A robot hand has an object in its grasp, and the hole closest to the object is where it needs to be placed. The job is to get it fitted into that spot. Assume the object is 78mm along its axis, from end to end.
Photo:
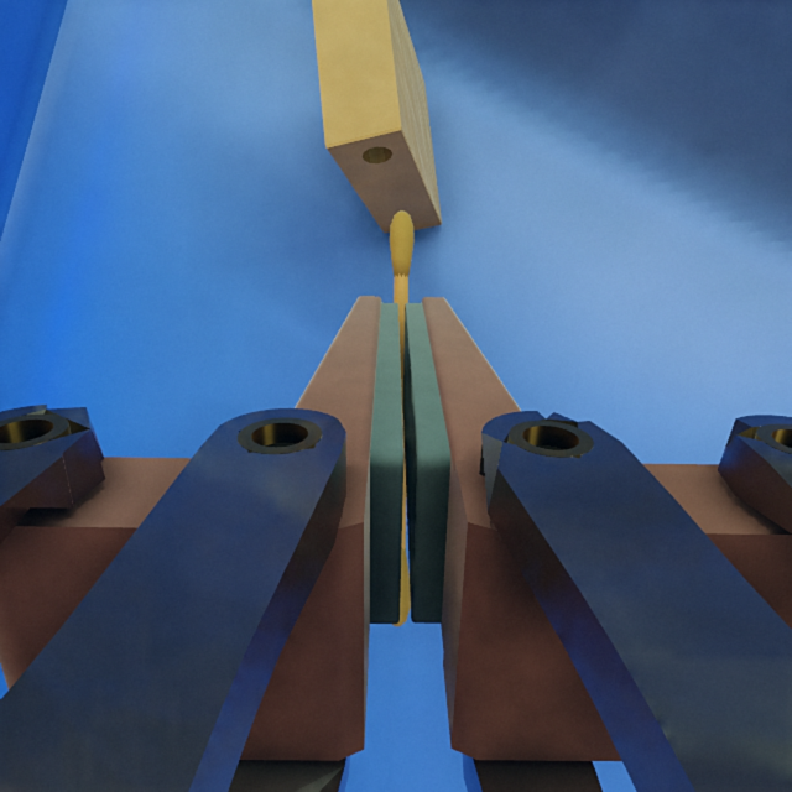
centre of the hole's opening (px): (377, 155)
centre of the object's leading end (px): (402, 212)
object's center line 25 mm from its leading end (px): (400, 336)
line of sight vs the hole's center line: 59.4°
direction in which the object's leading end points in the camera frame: [0.01, -0.99, 0.15]
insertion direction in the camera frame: [-0.10, -0.98, 0.15]
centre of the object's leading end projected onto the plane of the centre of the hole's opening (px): (395, 149)
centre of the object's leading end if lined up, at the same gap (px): (384, 217)
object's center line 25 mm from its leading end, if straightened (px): (415, 335)

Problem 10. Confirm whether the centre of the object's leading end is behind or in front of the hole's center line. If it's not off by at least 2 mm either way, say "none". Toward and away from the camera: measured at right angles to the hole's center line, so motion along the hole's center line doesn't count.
none

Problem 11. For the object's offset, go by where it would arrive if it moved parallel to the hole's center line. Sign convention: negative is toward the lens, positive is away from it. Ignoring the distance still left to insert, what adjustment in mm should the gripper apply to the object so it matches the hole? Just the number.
1.4

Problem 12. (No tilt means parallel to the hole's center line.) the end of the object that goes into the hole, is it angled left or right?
right

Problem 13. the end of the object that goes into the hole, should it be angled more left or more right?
left
